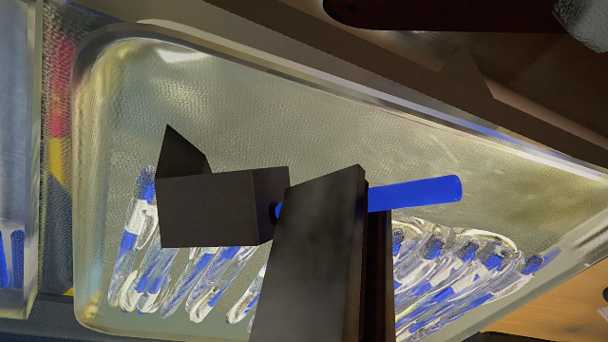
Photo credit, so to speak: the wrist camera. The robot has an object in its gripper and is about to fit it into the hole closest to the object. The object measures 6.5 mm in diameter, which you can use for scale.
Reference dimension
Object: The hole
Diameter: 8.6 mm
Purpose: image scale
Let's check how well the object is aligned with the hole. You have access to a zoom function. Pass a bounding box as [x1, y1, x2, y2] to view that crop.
[220, 150, 320, 250]
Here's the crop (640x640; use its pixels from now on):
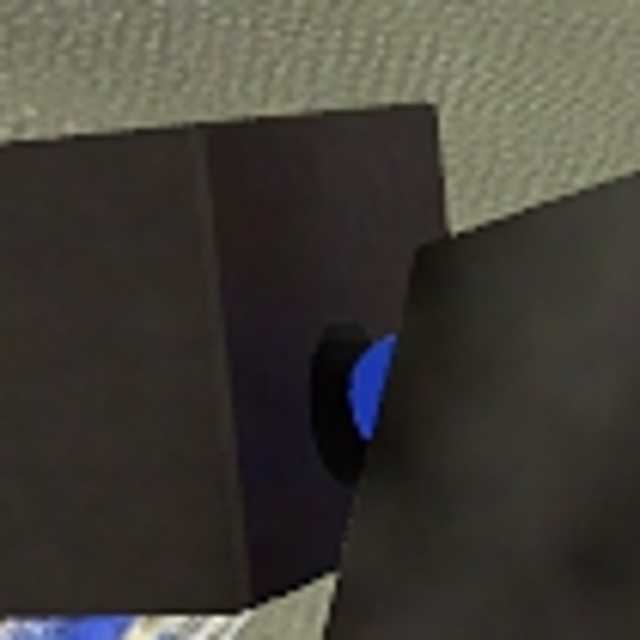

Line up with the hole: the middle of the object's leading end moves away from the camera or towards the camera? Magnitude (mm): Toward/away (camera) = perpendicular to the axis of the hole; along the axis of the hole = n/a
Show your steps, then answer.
Leading end at [376, 399], hole at [348, 401]
Gap along the axis ≈ 3.5 mm
Pushed straight in, it lands at [311, 403]
Its miss has a component of 36.7 px towards the camera
Scale that way ≈ 9.19 px/mm
Offset = 36.7 / 9.19 = 4.0 mm
Final answer: Away, 4.0 mm

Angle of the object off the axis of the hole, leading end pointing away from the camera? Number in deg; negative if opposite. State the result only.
+16

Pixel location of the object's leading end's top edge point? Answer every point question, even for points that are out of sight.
[370, 340]

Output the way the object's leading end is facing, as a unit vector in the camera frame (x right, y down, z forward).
[-0.77, 0.16, 0.61]

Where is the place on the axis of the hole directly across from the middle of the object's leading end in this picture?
[411, 397]
